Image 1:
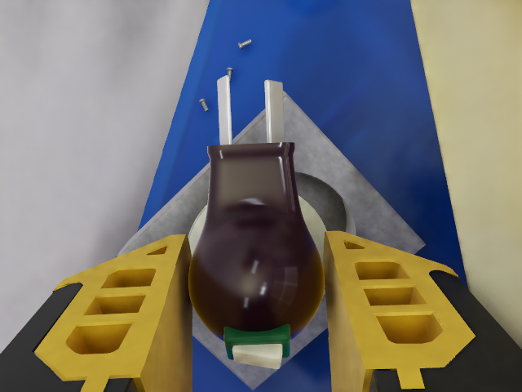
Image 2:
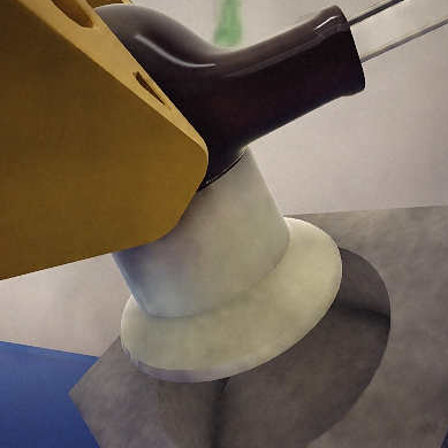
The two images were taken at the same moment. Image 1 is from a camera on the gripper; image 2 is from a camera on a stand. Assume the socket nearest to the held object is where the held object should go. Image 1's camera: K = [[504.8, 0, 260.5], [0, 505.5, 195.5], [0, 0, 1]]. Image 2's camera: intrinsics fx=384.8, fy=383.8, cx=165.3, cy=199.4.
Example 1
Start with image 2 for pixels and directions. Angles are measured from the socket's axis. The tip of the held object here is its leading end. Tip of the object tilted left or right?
Left

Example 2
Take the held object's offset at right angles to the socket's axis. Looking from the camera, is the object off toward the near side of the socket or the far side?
Far side

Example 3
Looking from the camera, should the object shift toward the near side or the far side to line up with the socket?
Near side

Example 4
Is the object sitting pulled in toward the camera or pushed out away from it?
Pushed out away from the camera, 10 mm.

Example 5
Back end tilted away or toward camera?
toward

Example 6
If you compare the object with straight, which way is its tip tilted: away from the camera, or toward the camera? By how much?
Away from the camera, 4 degrees
